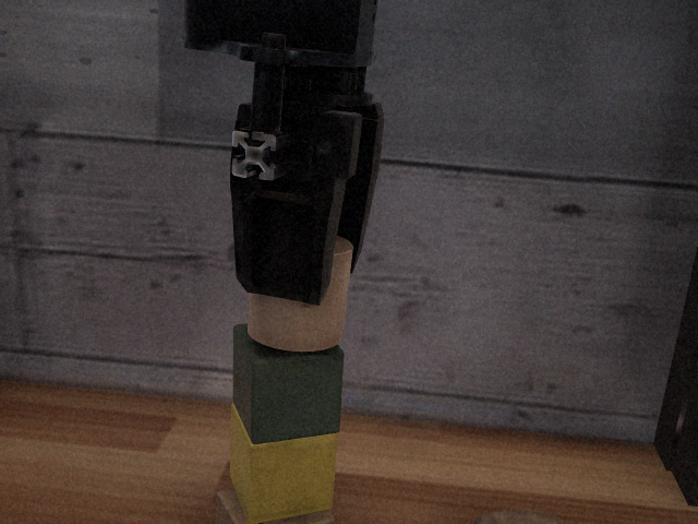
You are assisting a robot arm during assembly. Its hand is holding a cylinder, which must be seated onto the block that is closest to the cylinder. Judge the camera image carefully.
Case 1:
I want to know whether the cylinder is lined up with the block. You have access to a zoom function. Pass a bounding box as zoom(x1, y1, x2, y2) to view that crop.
zoom(190, 200, 430, 440)
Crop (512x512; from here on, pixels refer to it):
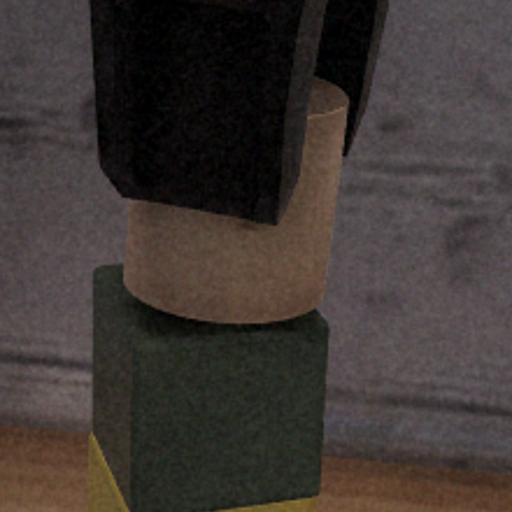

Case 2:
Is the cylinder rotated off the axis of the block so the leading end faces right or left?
Left

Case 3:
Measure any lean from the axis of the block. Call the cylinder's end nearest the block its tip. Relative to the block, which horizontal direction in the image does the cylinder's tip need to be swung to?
Right

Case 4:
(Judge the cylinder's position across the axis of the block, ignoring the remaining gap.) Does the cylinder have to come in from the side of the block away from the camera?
No

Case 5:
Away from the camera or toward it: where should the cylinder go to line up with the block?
Away from it

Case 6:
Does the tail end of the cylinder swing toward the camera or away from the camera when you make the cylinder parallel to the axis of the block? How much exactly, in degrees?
3.4° toward

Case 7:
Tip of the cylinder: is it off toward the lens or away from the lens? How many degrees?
Toward the lens, 3.4°

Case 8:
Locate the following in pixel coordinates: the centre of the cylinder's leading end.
[224, 283]

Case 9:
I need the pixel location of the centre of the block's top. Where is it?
[208, 291]

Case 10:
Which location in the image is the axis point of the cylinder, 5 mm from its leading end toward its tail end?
[227, 250]

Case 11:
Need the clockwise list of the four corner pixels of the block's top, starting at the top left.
[91, 262], [273, 247], [332, 322], [134, 342]

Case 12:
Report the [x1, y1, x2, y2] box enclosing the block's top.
[91, 247, 332, 342]

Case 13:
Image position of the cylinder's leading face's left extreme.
[121, 275]

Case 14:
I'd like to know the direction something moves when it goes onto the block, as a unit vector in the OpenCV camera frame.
[-0.07, 0.94, 0.33]

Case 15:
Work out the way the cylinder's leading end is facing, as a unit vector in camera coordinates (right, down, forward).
[-0.11, 0.96, 0.27]

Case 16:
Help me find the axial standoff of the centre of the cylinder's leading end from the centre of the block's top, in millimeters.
3.6

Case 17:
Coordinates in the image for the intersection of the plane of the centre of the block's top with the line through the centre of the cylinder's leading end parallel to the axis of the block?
[223, 307]
